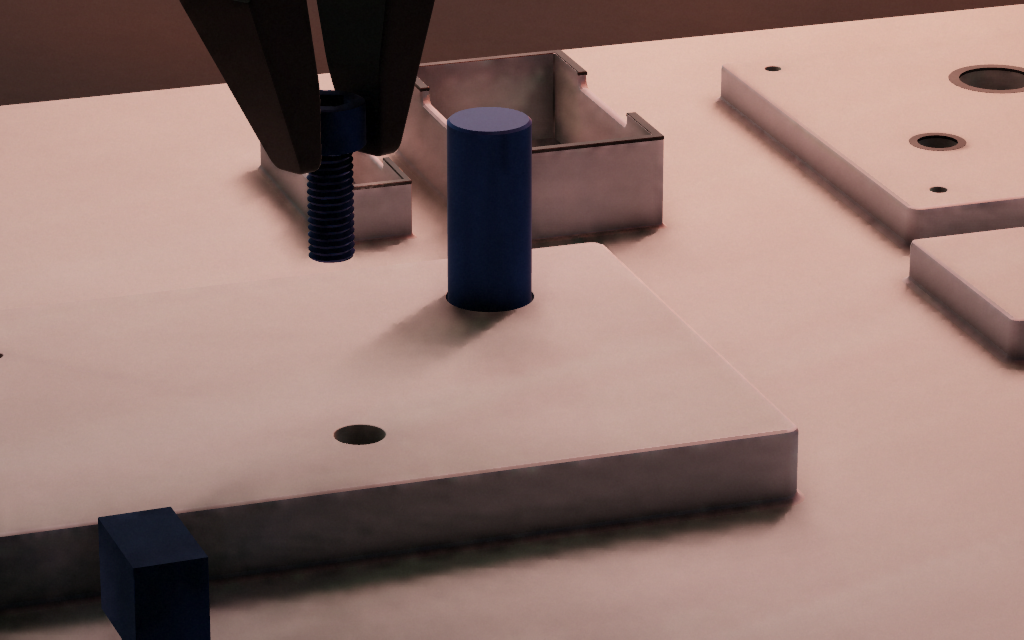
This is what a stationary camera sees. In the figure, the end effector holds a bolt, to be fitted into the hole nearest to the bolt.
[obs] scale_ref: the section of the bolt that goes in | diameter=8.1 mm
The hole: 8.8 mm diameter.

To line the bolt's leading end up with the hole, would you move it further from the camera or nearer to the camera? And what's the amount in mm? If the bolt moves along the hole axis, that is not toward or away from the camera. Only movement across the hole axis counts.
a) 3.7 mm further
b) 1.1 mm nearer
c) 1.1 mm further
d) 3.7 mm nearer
d

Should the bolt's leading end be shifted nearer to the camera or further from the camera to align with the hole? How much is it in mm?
3.7 mm nearer

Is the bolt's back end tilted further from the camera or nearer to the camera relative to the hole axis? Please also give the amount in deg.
0 degrees

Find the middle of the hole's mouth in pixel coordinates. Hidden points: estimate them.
[359, 434]

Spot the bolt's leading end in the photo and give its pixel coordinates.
[331, 255]

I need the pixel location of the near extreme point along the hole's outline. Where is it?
[359, 444]

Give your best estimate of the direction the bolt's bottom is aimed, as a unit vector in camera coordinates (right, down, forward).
[0.00, 0.93, 0.36]

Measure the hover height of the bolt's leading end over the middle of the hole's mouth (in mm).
32.1

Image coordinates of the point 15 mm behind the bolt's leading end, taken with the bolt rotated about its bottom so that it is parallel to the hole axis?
[330, 174]

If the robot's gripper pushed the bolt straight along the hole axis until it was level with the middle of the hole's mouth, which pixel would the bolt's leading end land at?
[334, 426]
